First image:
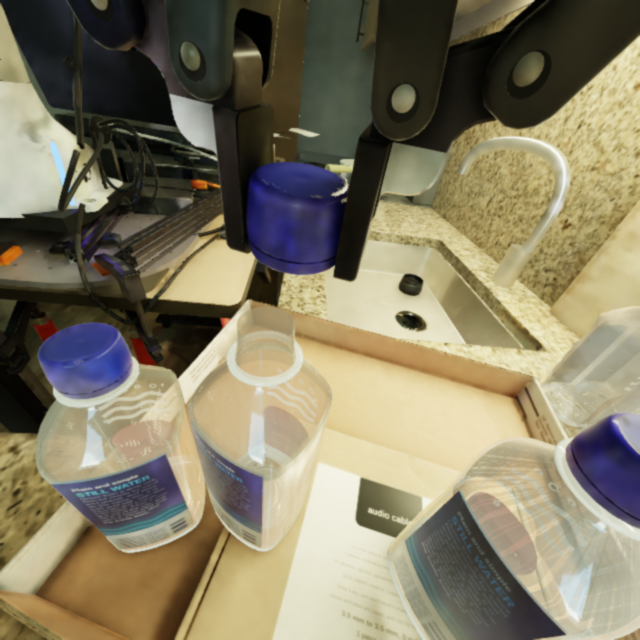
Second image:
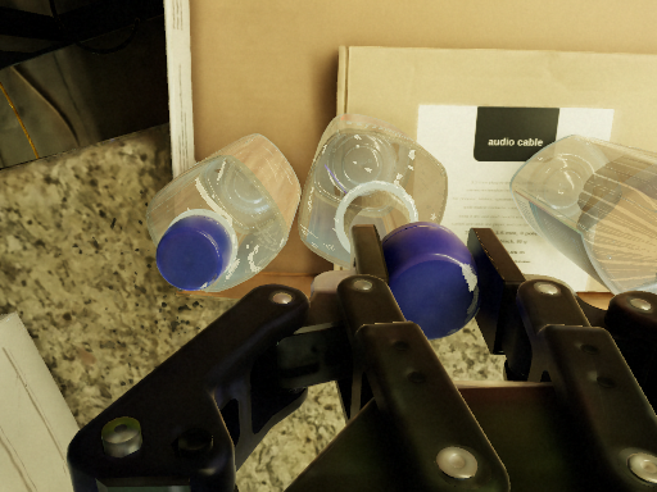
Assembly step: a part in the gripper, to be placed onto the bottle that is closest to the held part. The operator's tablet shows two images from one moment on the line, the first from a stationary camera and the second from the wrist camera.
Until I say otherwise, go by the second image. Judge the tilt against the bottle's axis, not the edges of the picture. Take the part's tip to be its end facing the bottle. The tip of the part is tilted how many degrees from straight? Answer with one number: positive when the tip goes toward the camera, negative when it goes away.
+9°

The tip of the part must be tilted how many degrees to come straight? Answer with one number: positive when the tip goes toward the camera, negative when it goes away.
-9°

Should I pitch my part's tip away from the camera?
Yes.

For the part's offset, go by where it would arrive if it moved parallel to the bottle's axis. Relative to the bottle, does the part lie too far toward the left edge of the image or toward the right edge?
It lies too far toward the right edge.

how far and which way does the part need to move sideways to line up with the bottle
9 mm left
